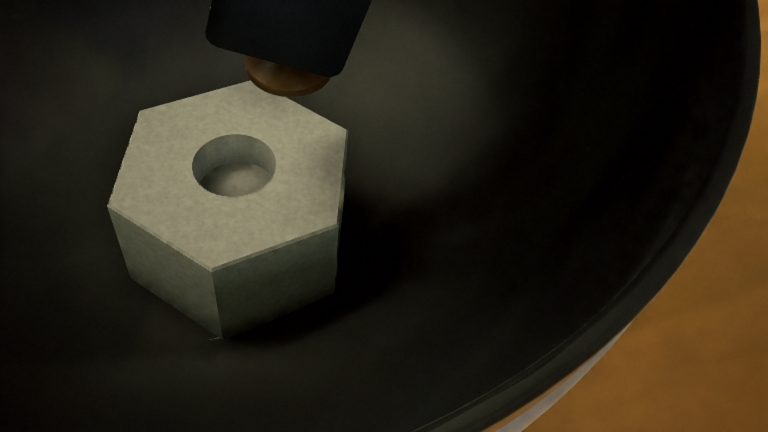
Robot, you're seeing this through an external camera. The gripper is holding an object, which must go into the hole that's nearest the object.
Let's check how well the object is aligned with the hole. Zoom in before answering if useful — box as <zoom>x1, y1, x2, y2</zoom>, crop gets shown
<zoom>100, 0, 420, 320</zoom>
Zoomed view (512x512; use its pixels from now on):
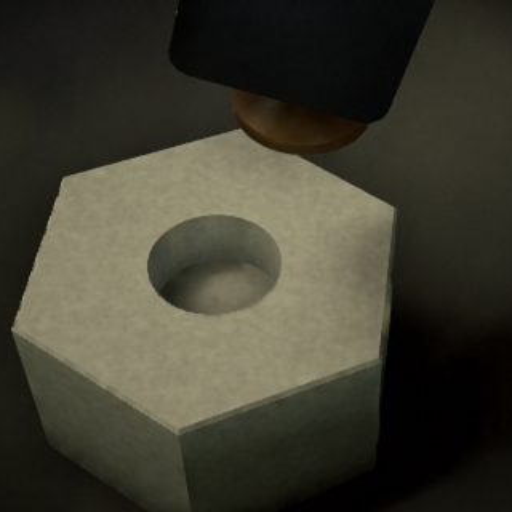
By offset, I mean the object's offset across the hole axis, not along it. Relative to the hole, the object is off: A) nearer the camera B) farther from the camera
B
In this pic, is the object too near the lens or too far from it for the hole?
Too far
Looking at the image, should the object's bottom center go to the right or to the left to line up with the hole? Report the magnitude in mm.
left, 11.0 mm
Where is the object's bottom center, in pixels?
(303, 108)
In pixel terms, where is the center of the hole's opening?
(215, 263)
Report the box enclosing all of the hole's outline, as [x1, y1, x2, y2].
[147, 214, 281, 314]
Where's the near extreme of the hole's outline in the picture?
(216, 314)
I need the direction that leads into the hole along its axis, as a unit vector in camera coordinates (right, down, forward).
[-0.09, 0.61, 0.79]
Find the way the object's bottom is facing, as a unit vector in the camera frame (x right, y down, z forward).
[-0.09, 0.61, 0.79]
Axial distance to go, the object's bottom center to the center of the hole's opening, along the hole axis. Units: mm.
22.7 mm
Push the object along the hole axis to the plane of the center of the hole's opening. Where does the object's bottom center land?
(306, 248)
